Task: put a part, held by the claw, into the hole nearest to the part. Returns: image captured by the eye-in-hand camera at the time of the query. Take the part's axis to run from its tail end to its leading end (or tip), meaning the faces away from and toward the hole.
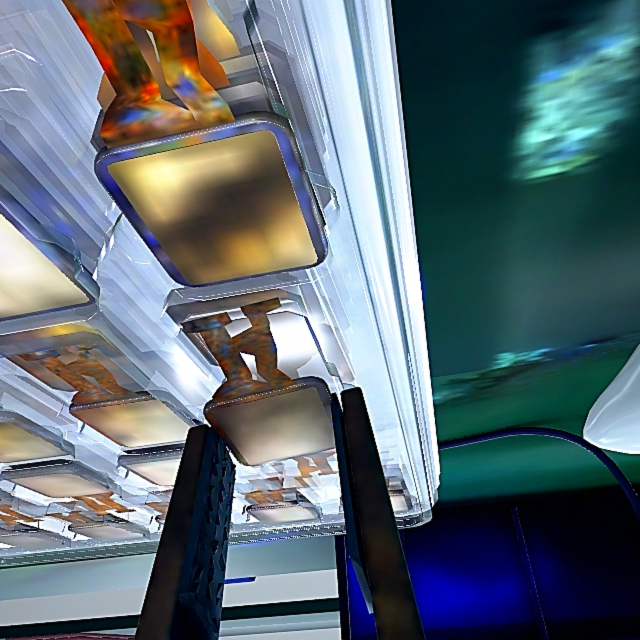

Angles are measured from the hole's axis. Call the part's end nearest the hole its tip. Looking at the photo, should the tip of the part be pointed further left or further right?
It should be pointed further right.
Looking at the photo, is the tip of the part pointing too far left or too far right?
It's pointing too far left.
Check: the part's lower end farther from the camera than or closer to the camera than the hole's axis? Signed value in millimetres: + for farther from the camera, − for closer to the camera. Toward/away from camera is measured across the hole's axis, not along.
4.9
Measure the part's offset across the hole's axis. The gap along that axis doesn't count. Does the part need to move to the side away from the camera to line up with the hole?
No
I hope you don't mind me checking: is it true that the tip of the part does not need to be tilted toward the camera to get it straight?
No
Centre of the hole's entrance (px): (278, 387)
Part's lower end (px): (279, 421)
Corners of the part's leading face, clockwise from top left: (196, 401), (323, 371), (348, 438), (243, 462)
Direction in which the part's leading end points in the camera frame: [-0.13, -0.74, 0.66]
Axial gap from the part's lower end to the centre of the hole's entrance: 8.5 mm
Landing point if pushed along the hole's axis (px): (278, 394)
